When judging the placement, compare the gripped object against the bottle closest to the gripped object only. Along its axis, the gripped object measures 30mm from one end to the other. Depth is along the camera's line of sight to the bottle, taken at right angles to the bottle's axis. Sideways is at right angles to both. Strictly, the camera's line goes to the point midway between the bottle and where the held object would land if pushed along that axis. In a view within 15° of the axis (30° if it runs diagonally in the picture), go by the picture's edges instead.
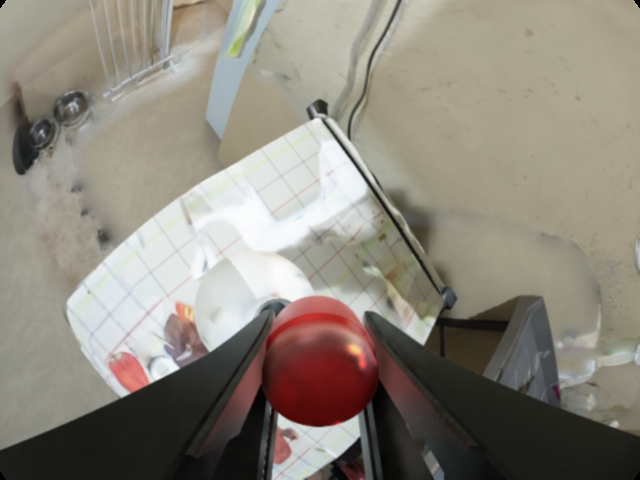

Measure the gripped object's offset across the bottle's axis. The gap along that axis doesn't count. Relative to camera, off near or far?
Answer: Far
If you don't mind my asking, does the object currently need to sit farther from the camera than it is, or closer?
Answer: closer
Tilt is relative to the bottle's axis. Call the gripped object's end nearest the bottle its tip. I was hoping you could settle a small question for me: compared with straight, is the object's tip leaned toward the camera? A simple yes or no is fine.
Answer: No
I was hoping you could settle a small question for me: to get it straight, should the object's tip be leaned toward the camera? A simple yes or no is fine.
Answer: Yes
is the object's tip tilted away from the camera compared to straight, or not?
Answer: yes
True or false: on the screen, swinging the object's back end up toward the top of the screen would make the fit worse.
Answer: False
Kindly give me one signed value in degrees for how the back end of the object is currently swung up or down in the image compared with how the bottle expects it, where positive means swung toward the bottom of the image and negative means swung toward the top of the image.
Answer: +18°
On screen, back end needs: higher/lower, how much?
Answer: Higher, 18°
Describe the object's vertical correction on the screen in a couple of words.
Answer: Move it down
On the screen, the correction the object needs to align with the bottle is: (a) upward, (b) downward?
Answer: (b) downward
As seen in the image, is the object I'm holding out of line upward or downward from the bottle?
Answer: upward
